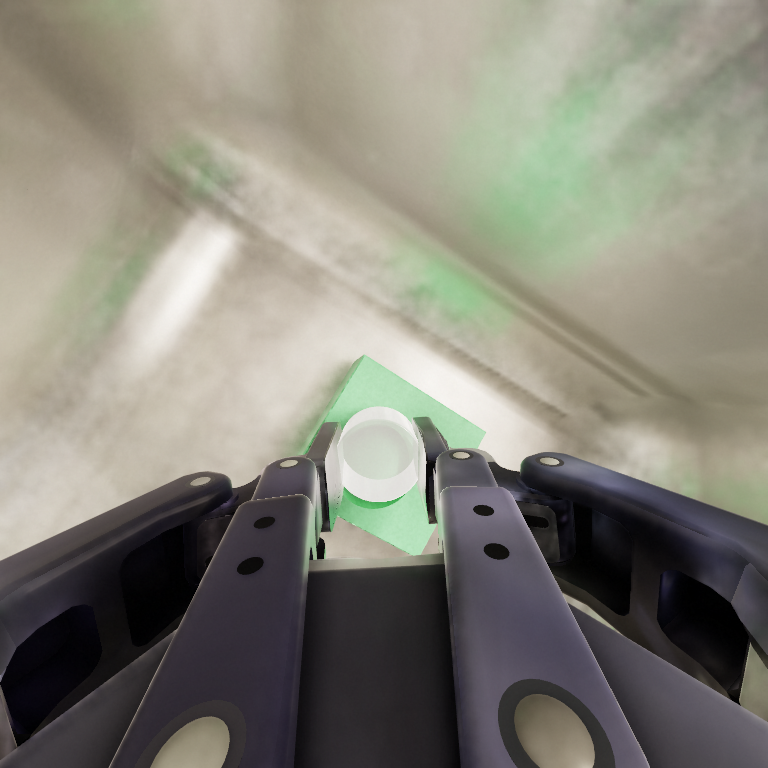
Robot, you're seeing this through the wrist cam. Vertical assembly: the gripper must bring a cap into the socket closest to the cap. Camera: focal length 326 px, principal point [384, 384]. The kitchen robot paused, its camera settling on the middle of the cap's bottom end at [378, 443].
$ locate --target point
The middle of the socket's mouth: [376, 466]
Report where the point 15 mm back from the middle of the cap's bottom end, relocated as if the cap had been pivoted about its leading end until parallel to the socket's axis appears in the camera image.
[387, 450]

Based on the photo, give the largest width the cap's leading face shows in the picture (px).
76 px

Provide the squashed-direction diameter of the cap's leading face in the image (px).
73 px

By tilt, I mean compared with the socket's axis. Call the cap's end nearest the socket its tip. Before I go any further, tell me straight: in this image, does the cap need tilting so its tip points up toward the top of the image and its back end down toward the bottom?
No

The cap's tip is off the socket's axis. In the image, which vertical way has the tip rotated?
Up

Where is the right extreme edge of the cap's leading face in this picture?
[416, 445]

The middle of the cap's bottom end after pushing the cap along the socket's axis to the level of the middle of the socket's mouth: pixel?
[376, 441]

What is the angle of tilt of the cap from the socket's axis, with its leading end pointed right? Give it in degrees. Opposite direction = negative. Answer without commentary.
11.2

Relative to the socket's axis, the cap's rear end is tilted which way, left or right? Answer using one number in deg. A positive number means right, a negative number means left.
-11.2

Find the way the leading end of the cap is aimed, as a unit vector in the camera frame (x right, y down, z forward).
[-0.01, -0.16, 0.99]

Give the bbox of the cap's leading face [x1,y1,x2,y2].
[340, 406, 416, 479]

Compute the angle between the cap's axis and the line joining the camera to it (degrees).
19.7°

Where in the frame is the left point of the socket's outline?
[334, 468]

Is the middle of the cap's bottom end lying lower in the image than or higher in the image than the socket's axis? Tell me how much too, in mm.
Higher, 9.8 mm

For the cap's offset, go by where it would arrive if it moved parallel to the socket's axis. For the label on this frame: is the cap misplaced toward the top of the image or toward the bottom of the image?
Top
